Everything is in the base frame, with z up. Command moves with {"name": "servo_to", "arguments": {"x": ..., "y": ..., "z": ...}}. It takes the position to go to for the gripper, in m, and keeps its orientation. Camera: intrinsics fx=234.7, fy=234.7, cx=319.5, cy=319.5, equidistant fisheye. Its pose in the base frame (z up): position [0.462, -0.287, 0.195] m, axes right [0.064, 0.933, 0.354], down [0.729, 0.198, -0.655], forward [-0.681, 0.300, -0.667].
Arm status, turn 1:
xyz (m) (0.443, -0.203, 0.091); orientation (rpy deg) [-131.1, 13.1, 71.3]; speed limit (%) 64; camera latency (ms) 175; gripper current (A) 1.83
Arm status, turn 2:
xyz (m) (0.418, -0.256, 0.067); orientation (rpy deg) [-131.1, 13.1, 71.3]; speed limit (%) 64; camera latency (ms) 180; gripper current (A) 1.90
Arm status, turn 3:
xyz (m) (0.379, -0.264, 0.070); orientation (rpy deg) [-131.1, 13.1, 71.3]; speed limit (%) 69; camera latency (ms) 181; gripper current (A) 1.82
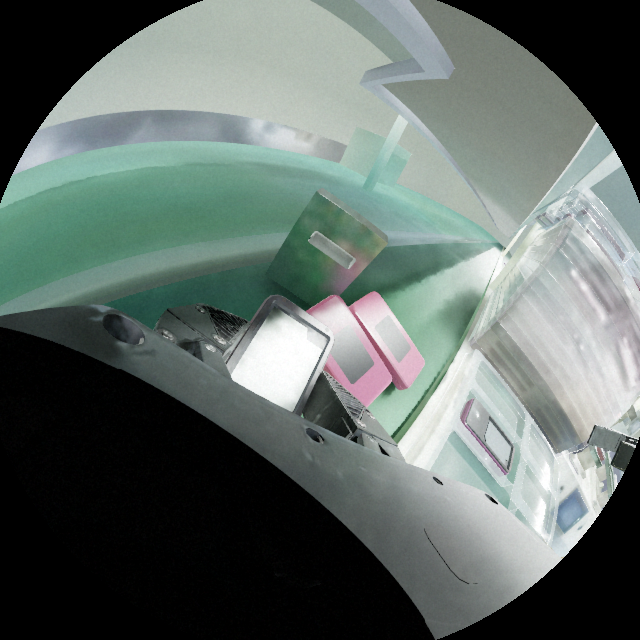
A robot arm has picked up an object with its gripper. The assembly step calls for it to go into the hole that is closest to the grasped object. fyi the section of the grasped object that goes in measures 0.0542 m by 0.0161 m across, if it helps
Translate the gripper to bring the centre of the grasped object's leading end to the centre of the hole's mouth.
{"name": "servo_to", "arguments": {"x": 0.270, "y": -0.230, "z": 0.068}}

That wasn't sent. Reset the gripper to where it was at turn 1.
{"name": "servo_to", "arguments": {"x": 0.443, "y": -0.203, "z": 0.091}}

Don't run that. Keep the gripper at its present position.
{"name": "servo_to", "arguments": {"x": 0.379, "y": -0.264, "z": 0.070}}
